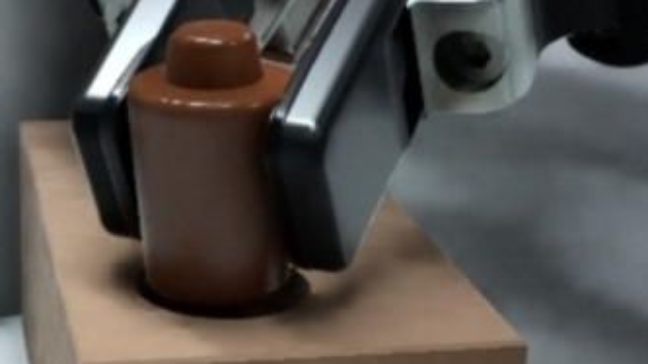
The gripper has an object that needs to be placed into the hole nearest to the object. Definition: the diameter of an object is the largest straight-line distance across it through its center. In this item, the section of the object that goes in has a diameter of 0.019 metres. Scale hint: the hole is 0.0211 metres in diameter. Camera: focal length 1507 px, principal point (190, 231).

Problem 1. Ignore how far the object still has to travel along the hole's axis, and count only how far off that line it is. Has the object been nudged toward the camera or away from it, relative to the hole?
Toward it

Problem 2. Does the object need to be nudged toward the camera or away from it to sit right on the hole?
Away from it

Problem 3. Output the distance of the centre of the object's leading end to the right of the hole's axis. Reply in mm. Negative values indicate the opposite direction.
-0.6

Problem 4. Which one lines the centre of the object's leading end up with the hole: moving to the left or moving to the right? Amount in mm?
right, 0.6 mm

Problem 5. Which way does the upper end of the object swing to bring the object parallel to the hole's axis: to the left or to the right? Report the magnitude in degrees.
right, 3°

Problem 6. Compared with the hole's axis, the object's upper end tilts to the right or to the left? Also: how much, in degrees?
left, 3°

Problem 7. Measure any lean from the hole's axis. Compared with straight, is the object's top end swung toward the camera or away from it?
The top end is swung toward the camera.

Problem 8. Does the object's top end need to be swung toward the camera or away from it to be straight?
The top end needs to be swung away from the camera.
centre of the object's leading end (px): (217, 276)
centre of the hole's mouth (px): (222, 284)
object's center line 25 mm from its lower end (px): (213, 71)
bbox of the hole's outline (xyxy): [134, 252, 310, 319]
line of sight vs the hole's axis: 68°
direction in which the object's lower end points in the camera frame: [0.03, 0.93, 0.37]
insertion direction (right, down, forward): [-0.02, 0.94, 0.35]
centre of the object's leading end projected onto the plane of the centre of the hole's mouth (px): (217, 290)
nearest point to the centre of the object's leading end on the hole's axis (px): (222, 270)
